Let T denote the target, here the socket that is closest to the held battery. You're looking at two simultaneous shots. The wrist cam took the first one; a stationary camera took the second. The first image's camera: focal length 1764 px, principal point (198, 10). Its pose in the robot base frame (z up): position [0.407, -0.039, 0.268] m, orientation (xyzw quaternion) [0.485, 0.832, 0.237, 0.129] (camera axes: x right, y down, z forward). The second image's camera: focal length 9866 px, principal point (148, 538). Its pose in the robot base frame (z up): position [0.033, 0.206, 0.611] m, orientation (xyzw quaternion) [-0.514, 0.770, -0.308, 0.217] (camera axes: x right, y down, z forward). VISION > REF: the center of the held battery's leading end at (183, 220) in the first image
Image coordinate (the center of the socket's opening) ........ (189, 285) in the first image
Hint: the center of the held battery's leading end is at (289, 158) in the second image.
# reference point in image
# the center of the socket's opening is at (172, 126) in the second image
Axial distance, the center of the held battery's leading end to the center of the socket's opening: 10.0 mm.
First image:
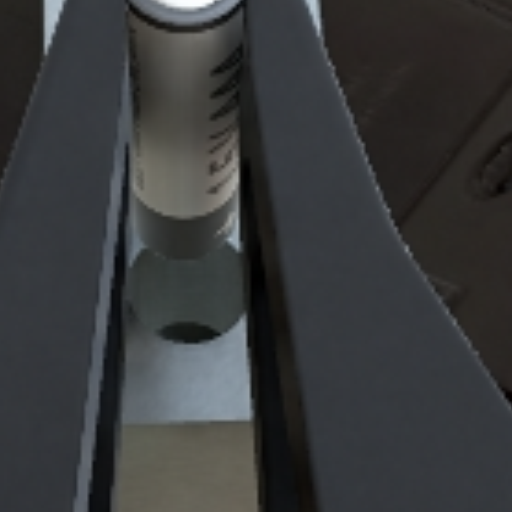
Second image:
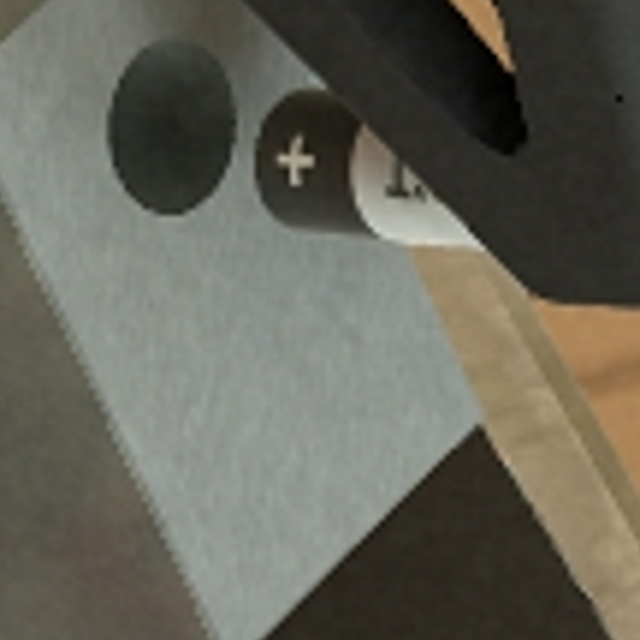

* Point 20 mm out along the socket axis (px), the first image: (192, 199)
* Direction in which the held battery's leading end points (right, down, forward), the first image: [-0.01, 0.54, 0.84]
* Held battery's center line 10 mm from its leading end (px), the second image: (391, 166)
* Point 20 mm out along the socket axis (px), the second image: (370, 140)
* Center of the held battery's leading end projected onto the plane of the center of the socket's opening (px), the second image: (191, 151)
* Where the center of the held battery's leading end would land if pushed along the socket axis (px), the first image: (182, 262)
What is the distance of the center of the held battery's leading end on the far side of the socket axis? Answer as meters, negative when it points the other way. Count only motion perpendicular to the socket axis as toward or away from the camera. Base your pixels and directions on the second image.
0.002
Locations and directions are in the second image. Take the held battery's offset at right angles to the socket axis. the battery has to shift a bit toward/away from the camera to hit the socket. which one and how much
toward, 2 mm
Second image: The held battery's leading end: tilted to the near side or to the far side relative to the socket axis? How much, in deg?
1° to the near side
